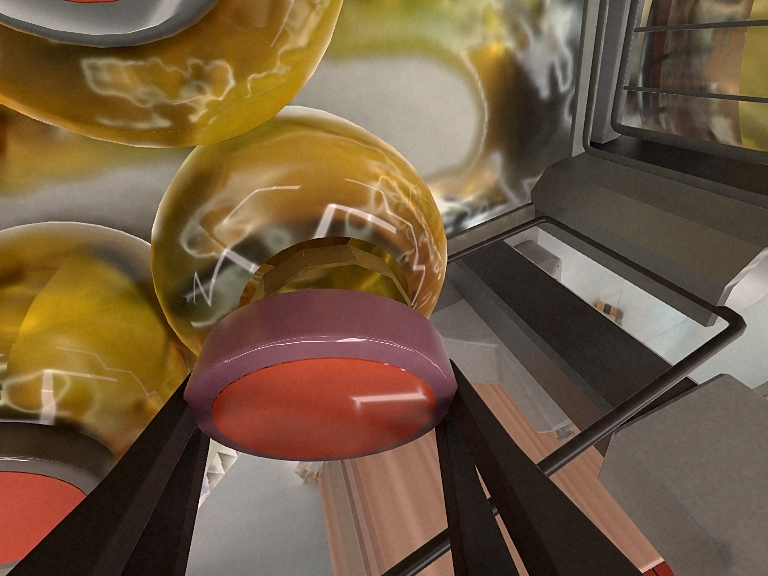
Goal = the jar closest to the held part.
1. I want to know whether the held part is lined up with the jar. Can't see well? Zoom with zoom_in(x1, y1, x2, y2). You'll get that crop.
zoom_in(30, 126, 480, 576)
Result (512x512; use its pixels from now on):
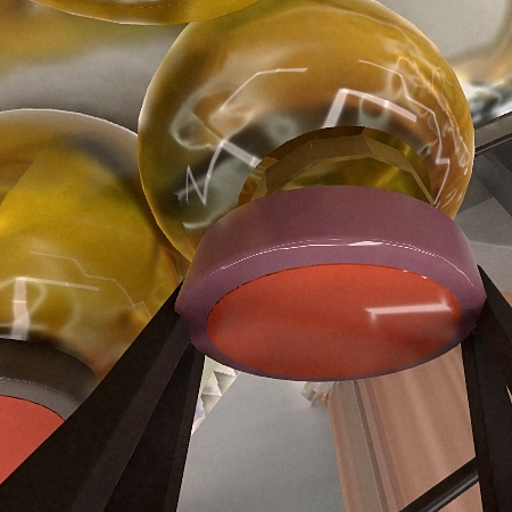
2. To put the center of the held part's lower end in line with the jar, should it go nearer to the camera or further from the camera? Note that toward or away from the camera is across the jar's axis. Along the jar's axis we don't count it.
Further
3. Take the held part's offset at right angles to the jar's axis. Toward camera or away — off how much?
6.5 mm toward the camera.
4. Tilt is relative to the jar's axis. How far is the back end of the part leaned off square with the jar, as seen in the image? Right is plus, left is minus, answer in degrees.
-14°
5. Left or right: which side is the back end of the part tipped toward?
Left
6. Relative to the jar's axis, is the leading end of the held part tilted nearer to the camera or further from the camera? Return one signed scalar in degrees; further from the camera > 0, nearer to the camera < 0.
-8
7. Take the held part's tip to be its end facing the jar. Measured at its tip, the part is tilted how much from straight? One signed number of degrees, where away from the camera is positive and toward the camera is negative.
-8°
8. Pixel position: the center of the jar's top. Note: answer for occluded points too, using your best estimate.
[346, 235]
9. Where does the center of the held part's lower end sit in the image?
[341, 278]
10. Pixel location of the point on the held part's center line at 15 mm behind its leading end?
[340, 332]
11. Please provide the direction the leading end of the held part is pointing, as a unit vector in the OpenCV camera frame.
[-0.10, -0.70, 0.70]
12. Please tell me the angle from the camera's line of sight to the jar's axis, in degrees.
43°
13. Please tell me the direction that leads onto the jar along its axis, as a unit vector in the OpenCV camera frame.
[-0.32, -0.55, 0.77]
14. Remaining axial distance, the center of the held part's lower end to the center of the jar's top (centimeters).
2.27 cm
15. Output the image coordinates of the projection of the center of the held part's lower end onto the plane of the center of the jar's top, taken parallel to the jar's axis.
[327, 225]
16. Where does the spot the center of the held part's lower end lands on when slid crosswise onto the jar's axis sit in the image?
[363, 287]
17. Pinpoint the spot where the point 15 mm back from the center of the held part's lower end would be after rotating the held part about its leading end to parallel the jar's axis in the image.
[353, 325]
